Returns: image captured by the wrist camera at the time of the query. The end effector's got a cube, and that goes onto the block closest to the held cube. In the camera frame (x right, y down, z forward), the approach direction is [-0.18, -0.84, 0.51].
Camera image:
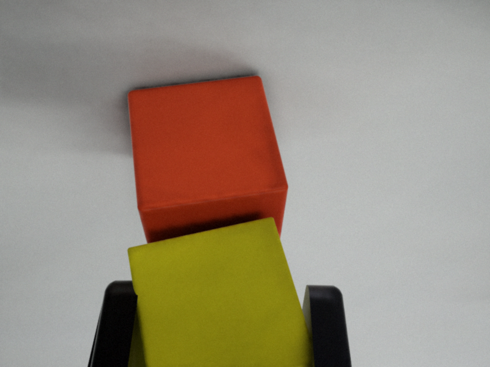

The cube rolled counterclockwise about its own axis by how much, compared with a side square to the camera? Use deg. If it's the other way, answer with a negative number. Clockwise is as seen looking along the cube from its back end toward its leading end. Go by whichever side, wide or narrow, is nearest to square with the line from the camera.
-3

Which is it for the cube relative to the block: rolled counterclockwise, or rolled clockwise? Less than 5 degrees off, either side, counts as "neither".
neither

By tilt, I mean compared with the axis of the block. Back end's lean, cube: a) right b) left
a

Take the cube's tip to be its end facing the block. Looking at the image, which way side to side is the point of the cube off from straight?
Left
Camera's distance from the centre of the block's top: 12.6 cm
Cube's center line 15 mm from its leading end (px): (219, 328)
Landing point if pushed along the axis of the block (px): (202, 247)
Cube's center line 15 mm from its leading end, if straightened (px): (215, 328)

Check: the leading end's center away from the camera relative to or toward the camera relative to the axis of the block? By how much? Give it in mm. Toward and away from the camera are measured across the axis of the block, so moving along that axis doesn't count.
5.2 mm away

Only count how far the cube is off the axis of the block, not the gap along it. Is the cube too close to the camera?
No.

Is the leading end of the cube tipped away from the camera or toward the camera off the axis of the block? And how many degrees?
0 degrees
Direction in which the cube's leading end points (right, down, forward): [-0.24, -0.83, 0.50]
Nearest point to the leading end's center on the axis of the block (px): (219, 249)
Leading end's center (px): (204, 262)
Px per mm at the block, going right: 4.7

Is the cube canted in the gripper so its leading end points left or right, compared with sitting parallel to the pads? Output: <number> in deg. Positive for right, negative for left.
-14
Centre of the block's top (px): (216, 234)
